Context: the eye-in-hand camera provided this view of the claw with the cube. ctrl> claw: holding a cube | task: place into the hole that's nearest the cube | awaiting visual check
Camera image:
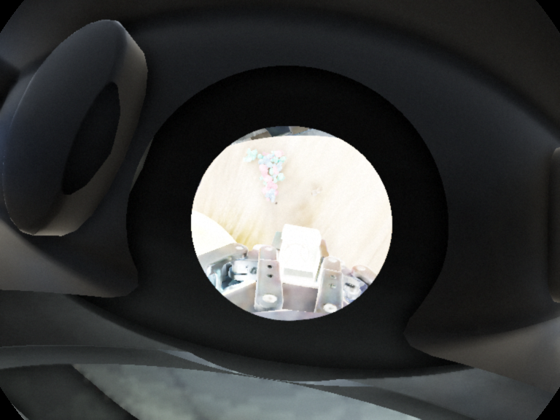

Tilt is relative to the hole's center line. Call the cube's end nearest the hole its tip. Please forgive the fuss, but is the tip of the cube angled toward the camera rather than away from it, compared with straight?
No
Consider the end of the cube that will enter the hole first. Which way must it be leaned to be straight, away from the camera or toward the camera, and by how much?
Toward the camera, 3°
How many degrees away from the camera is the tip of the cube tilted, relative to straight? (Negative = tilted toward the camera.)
3°
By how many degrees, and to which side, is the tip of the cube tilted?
5° to the left
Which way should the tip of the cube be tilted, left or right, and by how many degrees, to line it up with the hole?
Right, 5 degrees
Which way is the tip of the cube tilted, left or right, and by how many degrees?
Left, 5 degrees
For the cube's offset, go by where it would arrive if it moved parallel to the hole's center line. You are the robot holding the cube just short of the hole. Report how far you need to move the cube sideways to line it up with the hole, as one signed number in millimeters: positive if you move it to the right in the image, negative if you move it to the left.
+4.6 mm
